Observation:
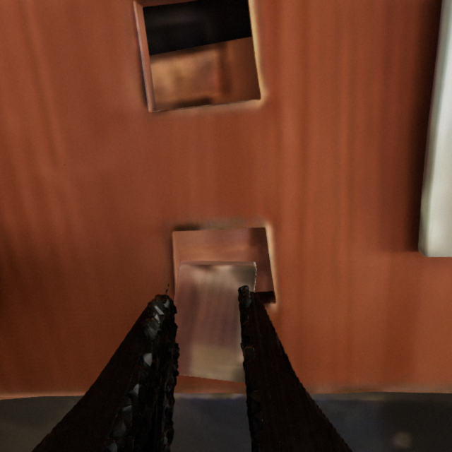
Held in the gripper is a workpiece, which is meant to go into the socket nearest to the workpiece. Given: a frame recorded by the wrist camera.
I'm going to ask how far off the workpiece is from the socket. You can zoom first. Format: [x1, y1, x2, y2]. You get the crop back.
[130, 200, 350, 420]
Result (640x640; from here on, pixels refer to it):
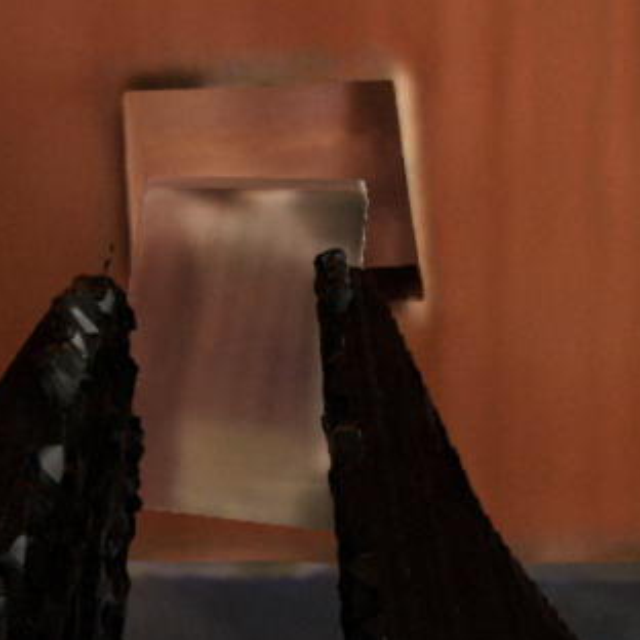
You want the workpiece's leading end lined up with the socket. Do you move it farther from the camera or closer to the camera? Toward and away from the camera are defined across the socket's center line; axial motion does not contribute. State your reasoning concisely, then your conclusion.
Leading end at [238, 332], socket at [264, 199]
Gap along the axis ≈ 28.5 mm
Pushed straight in, it lands at [262, 204]
Its miss has a component of 5.4 px farther from the camera
Scale that way ≈ 7.27 px/mm
Offset = 5.4 / 7.27 = 0.7 mm
Answer: closer
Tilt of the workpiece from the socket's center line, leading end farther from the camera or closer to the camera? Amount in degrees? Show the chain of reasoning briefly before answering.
If it were straight, the workpiece would be seen about 33° from end-on
It's seen about 21° from end-on
Its rear end leans 33 - 21 = 12° closer to the camera, so its leading end points farther from the camera
Answer: 12° farther
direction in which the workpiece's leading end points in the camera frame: [0.04, -0.13, 0.99]
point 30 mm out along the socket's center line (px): [238, 334]
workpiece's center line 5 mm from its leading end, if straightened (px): [232, 361]
